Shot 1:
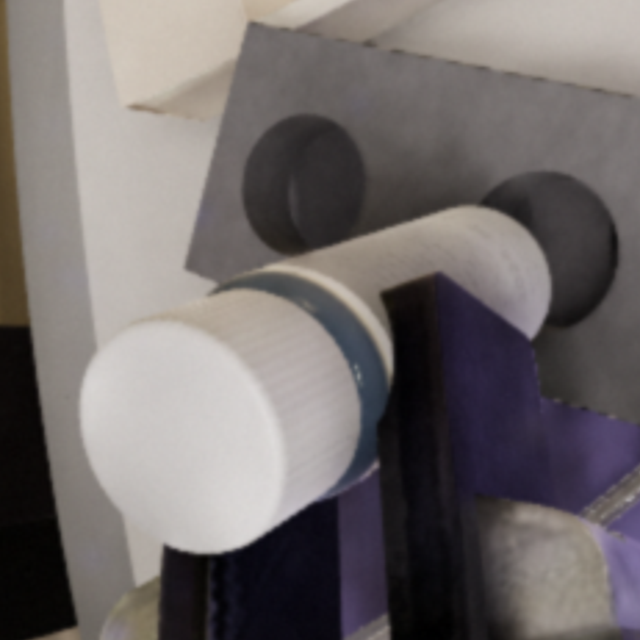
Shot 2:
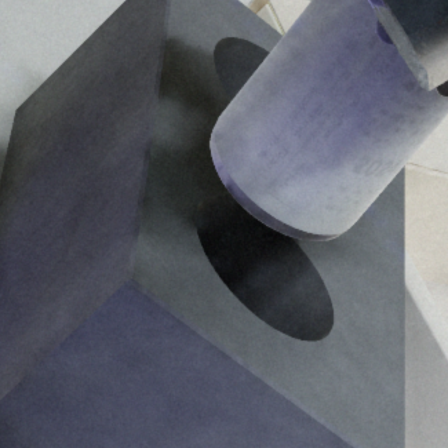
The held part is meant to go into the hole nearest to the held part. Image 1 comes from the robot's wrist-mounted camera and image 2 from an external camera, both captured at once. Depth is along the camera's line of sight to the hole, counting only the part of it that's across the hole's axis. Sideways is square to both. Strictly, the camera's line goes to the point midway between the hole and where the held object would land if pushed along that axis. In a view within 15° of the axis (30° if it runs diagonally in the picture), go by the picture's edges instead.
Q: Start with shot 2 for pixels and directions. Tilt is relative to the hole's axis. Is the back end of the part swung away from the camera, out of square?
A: No
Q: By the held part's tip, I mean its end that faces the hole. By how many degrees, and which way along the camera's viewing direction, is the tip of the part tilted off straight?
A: 9° away from the camera
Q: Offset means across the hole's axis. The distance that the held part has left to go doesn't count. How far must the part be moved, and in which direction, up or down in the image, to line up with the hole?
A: 8 mm down
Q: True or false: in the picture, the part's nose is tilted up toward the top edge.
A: False
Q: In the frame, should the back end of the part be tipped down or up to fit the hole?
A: down
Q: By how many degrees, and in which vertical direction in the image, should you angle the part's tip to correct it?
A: 6° up
